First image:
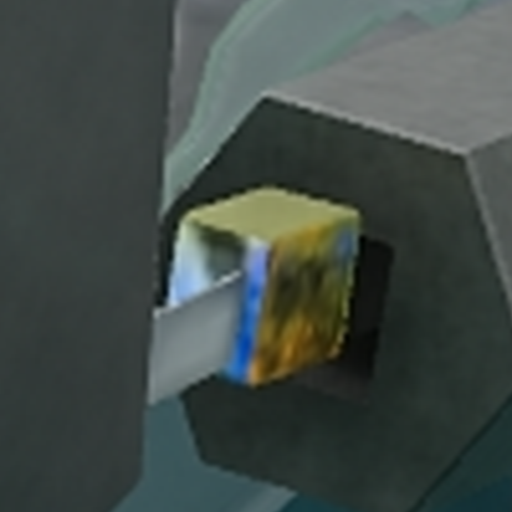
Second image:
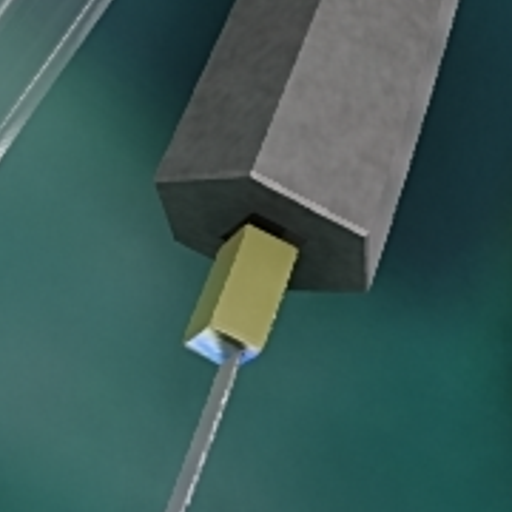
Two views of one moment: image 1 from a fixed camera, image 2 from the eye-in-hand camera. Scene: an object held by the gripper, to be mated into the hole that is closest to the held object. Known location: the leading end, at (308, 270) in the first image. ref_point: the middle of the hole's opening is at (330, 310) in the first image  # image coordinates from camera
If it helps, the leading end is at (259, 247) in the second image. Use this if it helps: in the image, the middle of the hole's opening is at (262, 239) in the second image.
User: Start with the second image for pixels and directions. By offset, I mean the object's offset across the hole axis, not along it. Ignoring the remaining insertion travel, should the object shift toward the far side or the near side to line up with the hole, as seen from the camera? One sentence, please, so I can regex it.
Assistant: It should shift toward the far side.

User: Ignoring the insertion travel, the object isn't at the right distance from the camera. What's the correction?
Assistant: Move it farther from the camera.

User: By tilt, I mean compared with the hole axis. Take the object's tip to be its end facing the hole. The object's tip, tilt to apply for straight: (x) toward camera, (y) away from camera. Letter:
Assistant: x

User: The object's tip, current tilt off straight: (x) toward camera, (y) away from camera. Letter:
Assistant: y
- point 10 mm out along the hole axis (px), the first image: (247, 344)
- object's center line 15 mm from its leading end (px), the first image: (184, 312)
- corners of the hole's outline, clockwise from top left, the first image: (294, 214), (394, 245), (366, 405), (266, 374)
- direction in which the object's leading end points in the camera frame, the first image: [0.44, -0.17, 0.88]
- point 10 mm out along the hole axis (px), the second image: (228, 326)
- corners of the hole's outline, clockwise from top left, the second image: (219, 238), (253, 211), (309, 240), (271, 264)
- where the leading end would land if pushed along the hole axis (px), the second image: (266, 229)
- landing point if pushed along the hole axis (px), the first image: (325, 264)

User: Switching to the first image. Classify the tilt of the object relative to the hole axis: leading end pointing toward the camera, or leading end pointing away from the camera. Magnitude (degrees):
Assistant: away, 1°
